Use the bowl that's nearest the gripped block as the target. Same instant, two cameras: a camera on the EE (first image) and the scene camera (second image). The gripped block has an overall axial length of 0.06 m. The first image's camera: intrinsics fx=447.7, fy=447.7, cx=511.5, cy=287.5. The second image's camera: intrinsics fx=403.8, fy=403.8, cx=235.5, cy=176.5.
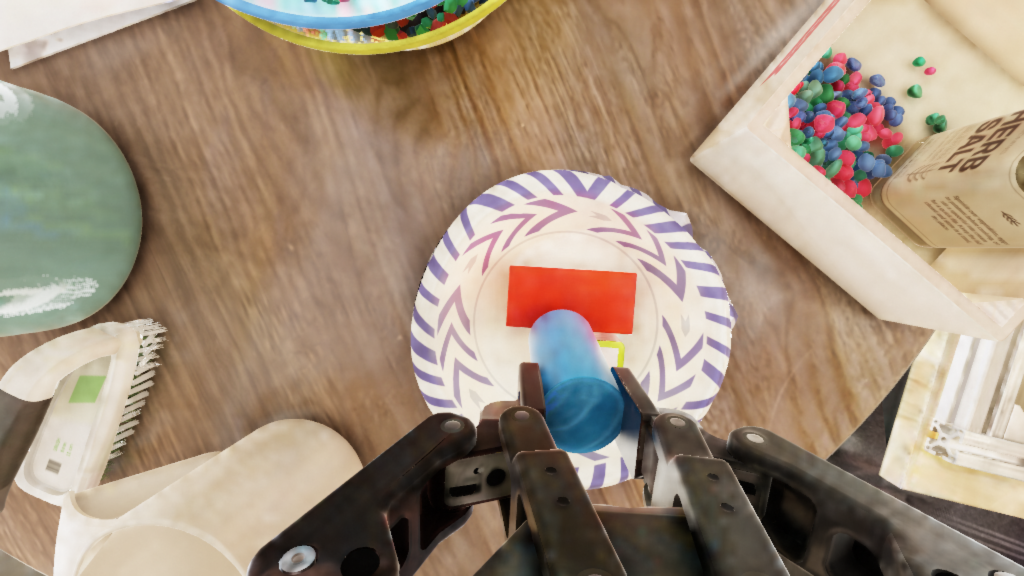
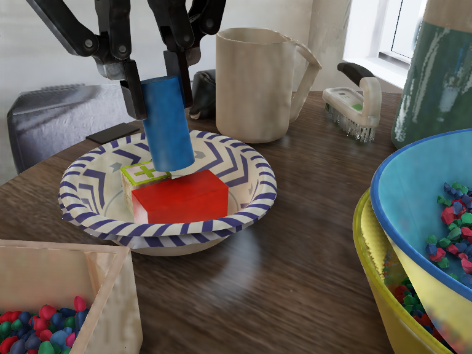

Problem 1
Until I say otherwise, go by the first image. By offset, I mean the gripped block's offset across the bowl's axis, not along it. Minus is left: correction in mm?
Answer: 2.8 mm
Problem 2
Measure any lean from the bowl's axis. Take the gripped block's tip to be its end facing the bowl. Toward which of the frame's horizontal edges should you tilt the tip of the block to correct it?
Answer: Toward the bottom edge
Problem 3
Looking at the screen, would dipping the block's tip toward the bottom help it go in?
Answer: Yes
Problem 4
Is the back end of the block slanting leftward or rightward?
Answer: It slants rightward.
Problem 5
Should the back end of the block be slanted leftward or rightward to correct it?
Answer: It should be slanted leftward.
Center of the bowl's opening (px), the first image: [566, 336]
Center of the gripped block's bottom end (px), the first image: [560, 339]
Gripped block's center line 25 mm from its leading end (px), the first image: [567, 365]
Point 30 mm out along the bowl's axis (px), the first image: [571, 350]
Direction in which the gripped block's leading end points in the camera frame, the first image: [-0.01, -0.31, 0.95]
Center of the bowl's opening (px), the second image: [171, 171]
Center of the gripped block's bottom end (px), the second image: [174, 164]
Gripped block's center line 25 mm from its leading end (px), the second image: [167, 130]
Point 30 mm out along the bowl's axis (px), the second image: [169, 133]
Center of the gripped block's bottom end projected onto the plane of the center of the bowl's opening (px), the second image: [175, 170]
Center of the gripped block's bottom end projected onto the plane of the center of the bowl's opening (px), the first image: [560, 337]
